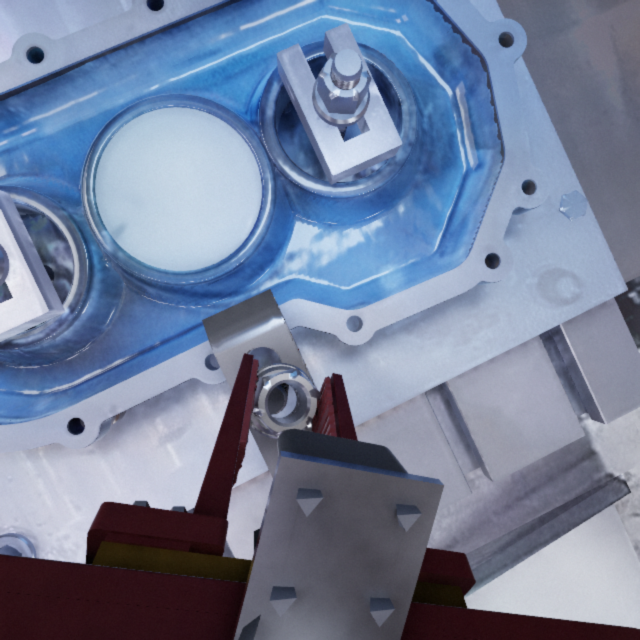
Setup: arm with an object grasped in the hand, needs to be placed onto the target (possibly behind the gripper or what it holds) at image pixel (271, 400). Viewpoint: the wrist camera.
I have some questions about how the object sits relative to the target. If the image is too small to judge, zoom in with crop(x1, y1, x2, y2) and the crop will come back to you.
crop(220, 350, 330, 460)
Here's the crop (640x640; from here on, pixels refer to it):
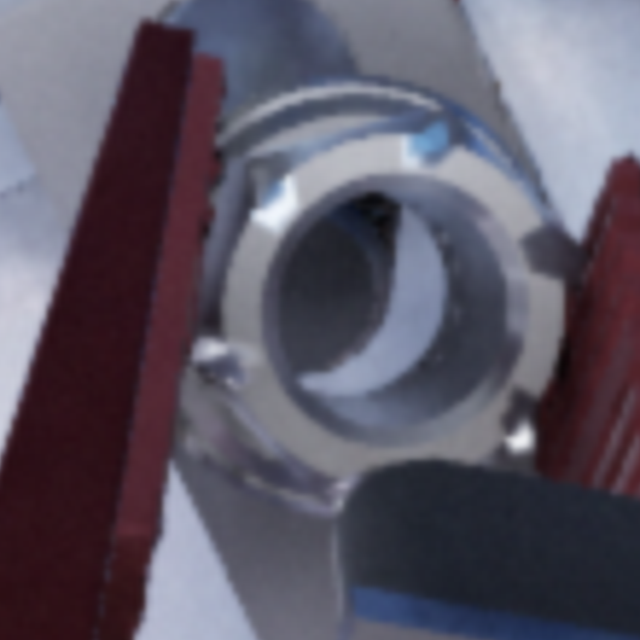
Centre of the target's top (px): (297, 291)
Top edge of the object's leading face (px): (341, 75)
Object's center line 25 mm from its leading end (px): (396, 308)
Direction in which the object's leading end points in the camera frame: [-0.23, 0.14, 0.96]
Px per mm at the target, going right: 12.7
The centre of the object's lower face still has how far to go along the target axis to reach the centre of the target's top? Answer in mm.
Hard to tell from nearly end-on: about 0 to 14 mm. A side view would settle it.
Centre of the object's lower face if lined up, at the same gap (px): (288, 320)
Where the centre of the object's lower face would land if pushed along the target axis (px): (350, 263)
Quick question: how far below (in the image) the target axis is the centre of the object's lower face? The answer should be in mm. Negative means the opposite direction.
-2.2
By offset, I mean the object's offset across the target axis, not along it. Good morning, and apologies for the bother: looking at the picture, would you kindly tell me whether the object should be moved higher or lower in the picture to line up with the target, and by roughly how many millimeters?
Lower, by 2.2 mm
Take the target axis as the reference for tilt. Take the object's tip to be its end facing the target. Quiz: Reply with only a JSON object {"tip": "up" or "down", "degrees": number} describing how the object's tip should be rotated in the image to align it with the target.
{"tip": "up", "degrees": 8.0}
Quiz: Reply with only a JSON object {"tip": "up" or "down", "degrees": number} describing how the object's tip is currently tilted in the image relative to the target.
{"tip": "down", "degrees": 8.0}
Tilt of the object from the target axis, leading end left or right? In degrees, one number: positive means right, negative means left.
-9.8
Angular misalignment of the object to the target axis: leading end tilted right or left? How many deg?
Left, 9.8°
